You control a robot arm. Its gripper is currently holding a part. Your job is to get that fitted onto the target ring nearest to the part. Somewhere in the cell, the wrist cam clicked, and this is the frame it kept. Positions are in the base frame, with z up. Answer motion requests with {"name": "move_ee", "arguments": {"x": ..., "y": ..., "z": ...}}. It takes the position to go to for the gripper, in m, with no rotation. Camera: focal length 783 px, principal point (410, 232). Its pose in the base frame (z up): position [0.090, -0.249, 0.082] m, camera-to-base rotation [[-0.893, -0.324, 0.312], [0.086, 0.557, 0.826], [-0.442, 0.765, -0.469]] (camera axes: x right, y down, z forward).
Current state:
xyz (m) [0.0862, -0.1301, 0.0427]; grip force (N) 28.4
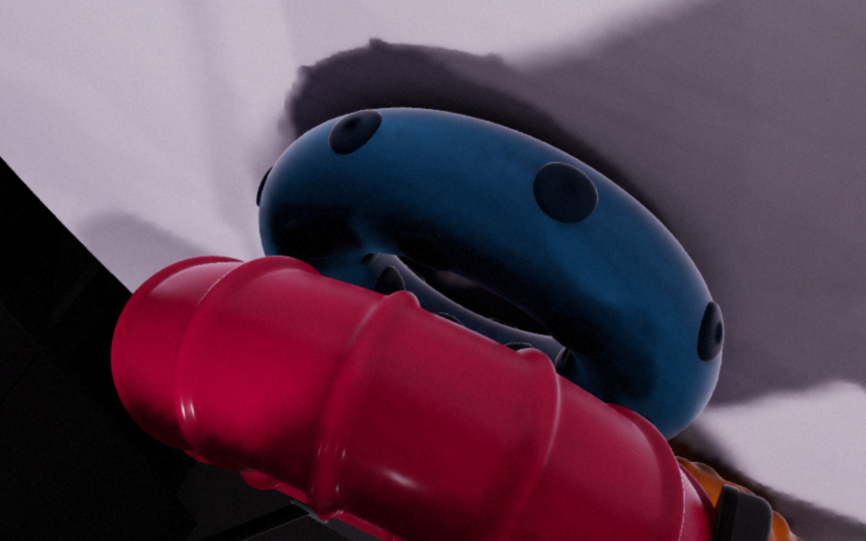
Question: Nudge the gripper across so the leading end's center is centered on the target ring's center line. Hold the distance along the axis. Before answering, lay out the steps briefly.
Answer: Now at [0.0862, -0.1301, 0.0427]
Move by [0.0049, 0.0198, 0.0000]
x: 0.0862 + 0.0049 = 0.0911
y: -0.1301 + 0.0198 = -0.1103
z: 0.0427 + 0.0000 = 0.0427
Final answer: {"name": "move_ee", "arguments": {"x": 0.0911, "y": -0.1103, "z": 0.0427}}
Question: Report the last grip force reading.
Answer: 28.4 N
